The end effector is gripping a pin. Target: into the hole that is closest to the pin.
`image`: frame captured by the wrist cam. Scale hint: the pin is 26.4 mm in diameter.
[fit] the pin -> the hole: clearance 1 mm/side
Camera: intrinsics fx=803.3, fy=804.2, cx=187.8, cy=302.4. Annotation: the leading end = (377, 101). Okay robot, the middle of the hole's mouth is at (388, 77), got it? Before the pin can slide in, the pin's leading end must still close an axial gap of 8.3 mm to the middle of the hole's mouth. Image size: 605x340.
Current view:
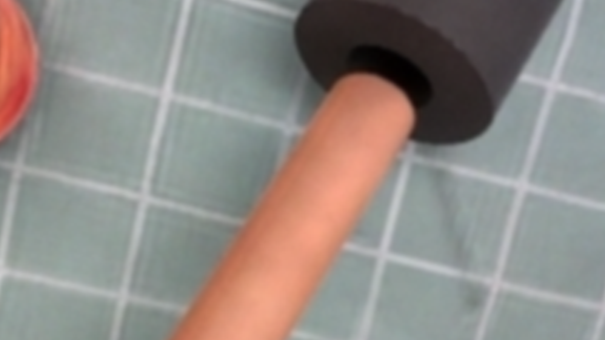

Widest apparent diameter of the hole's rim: 95 px
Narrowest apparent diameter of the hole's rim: 50 px
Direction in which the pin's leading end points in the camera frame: [0.52, -0.80, 0.30]
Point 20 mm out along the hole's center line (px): (355, 131)
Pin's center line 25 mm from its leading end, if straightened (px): (334, 169)
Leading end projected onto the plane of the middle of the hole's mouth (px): (390, 79)
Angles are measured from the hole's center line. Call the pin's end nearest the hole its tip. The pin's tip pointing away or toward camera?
away
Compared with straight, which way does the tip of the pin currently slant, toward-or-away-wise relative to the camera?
Away from the camera
